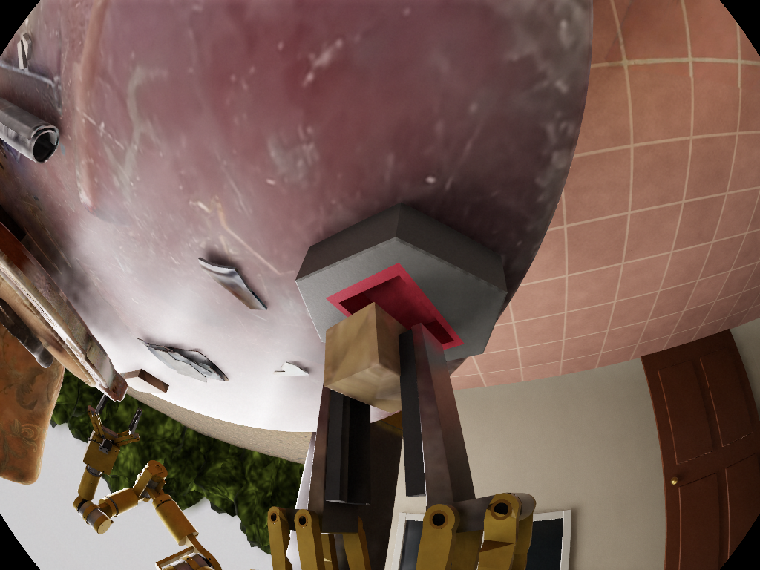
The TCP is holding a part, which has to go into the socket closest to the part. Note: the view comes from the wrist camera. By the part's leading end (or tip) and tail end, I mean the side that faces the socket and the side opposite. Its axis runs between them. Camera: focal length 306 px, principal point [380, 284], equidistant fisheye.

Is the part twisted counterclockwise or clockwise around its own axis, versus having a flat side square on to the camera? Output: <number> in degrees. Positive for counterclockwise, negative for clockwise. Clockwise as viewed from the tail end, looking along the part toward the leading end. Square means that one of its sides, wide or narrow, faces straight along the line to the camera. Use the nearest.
32.1
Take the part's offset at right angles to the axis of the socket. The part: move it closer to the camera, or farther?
Closer
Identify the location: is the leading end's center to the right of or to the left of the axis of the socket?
Left
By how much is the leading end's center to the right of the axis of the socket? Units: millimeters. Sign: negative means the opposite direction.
-7.8
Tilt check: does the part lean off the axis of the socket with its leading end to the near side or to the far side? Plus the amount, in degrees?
Far side, 1.4 degrees
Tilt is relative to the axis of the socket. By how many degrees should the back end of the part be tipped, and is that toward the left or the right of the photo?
11.4°, toward the left.
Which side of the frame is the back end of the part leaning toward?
Right
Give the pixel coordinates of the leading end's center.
[381, 339]
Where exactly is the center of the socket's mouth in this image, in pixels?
[399, 323]
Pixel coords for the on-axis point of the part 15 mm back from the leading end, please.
[383, 367]
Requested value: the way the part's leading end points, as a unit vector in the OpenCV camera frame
[-0.06, -0.75, 0.66]
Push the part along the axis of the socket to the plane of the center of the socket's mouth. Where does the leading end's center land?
[383, 326]
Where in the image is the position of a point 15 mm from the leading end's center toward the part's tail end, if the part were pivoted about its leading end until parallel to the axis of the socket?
[376, 367]
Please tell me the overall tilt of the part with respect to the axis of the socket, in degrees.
11.5 degrees
